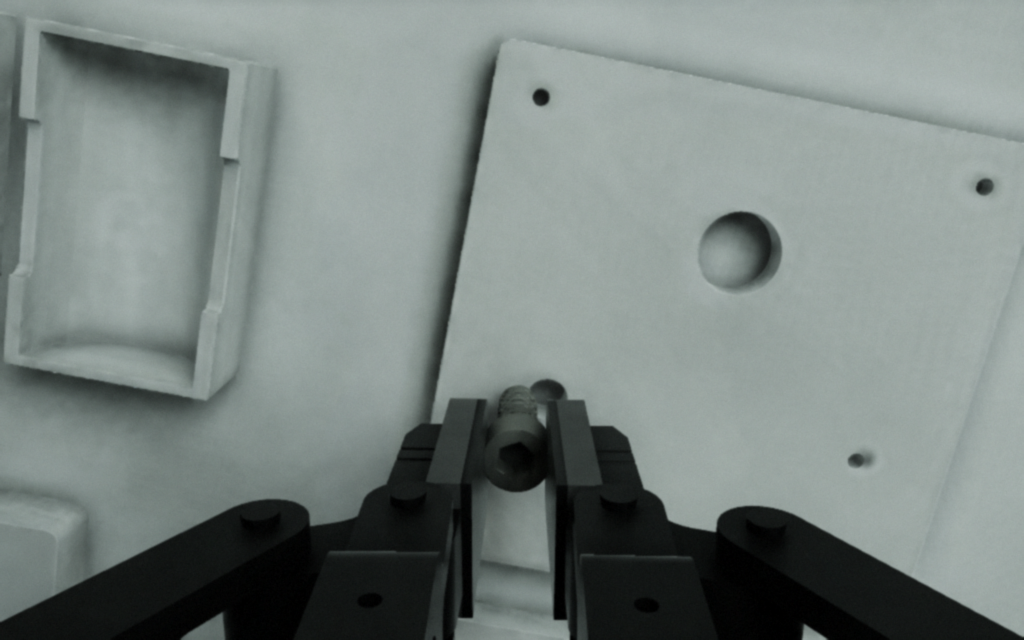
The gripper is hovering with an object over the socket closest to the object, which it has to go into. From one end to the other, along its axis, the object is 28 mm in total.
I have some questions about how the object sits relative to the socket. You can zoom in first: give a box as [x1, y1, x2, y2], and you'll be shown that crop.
[460, 320, 600, 460]
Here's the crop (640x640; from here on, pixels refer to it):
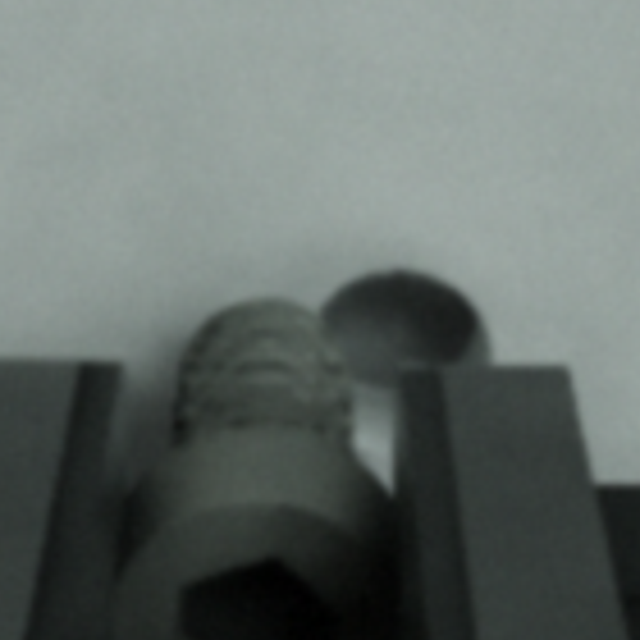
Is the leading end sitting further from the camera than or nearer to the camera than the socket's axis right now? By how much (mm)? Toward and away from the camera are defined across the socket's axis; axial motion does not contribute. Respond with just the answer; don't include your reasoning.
Nearer, 0.6 mm
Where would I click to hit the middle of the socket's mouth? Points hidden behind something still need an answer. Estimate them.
x=396, y=363
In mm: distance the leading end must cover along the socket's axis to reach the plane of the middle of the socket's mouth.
3.2 mm
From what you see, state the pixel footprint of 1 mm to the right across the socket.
21.7
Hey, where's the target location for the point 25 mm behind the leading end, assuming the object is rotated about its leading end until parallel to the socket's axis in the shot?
x=265, y=585
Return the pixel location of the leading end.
x=265, y=380
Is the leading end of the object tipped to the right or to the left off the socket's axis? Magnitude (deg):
Right, 1°
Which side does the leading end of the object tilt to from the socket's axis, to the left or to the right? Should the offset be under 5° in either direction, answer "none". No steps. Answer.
none
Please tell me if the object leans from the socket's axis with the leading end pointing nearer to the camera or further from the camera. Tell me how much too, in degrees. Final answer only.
Nearer, 3°
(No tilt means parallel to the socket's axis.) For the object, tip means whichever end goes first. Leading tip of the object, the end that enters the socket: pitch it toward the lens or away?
Away
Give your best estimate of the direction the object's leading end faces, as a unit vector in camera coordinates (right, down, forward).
[0.02, -0.28, 0.96]
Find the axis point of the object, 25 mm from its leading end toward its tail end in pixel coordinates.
x=258, y=616
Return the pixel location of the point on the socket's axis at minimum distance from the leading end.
x=398, y=385
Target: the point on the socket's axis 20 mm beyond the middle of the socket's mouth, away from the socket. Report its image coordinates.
x=411, y=517
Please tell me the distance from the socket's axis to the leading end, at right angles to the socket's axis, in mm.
6.0 mm
